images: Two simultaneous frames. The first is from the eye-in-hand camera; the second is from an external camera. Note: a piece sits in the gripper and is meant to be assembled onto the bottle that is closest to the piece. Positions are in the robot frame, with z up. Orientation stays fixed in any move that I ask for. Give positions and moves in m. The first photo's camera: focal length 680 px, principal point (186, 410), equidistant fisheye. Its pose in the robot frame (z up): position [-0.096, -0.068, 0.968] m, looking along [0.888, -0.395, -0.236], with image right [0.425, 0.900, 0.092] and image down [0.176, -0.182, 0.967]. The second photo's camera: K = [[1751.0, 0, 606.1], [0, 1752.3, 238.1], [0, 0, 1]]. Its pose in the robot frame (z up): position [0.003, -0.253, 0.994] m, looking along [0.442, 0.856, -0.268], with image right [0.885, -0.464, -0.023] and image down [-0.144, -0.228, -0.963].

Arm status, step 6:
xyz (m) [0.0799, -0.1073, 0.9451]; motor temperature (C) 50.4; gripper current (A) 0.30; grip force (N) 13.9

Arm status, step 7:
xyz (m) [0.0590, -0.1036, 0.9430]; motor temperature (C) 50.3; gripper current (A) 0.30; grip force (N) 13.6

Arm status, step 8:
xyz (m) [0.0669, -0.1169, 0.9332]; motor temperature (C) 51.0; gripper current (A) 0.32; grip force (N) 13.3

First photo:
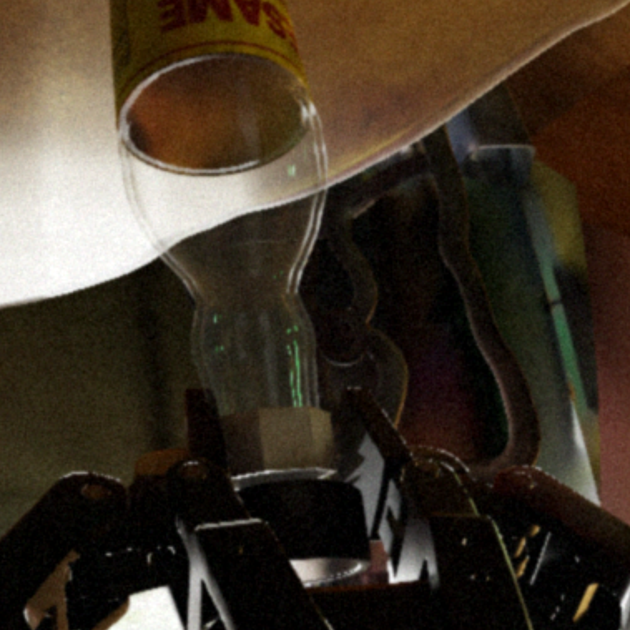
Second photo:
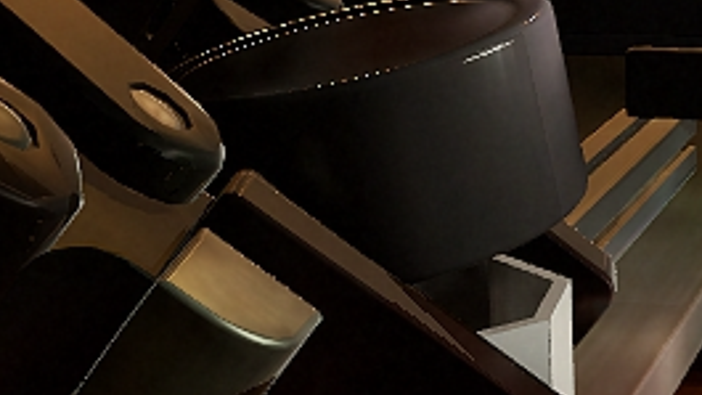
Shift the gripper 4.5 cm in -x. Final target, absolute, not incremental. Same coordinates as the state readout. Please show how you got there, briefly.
Now at [0.0669, -0.1169, 0.9332]
Move by [-0.0450, 0.0000, 0.0000]
x: 0.0669 - 0.0450 = 0.0219
y: -0.1169 + 0.0000 = -0.1169
z: 0.9332 + 0.0000 = 0.9332
So: [0.0219, -0.1169, 0.9332]
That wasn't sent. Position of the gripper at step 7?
[0.0590, -0.1036, 0.9430]
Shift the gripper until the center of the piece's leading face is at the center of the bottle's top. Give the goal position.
[0.0662, -0.1195, 0.9278]
